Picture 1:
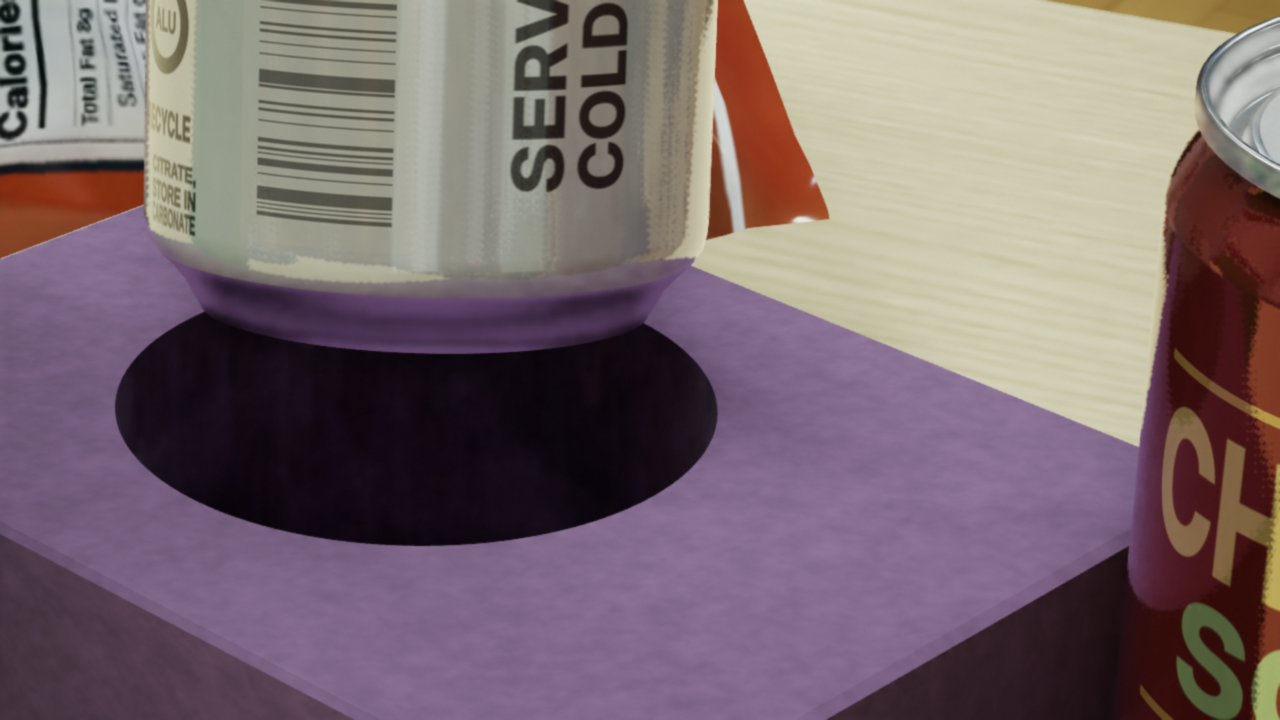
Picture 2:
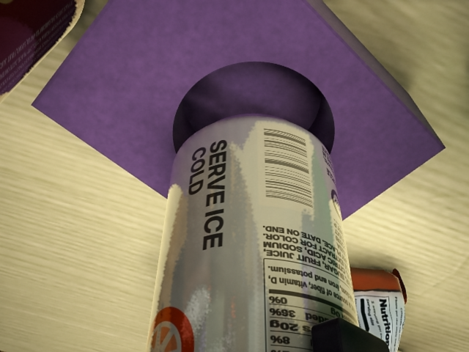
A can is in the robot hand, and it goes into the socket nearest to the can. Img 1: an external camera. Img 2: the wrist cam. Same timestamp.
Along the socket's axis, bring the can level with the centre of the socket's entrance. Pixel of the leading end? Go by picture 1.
x=423, y=385

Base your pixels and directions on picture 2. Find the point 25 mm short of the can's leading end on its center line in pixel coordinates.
x=252, y=214

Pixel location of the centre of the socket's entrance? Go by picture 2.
x=253, y=138

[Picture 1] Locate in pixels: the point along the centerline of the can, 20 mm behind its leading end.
x=429, y=116

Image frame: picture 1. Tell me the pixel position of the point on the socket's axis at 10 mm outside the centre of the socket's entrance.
x=418, y=313

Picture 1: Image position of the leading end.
x=424, y=309

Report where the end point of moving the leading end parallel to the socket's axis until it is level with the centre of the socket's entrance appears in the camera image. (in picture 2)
x=251, y=147

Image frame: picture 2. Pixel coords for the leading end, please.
x=252, y=159

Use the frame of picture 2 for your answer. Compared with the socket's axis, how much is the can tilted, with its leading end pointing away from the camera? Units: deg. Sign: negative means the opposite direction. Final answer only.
-14

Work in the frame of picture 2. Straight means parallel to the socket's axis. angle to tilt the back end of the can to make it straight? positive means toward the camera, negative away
+14°

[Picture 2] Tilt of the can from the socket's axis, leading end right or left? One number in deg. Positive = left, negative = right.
-1

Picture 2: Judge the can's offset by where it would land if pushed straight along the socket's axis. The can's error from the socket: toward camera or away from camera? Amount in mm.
Away from camera, 3.6 mm.

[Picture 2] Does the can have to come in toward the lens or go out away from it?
in

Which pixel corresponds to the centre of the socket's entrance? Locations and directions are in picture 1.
x=417, y=401

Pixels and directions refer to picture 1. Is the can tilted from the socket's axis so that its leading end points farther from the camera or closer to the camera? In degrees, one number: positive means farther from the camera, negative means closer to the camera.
-14

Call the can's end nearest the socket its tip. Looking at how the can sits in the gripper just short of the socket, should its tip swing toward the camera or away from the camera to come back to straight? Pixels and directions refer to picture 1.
Its tip should swing 14° away from the camera.
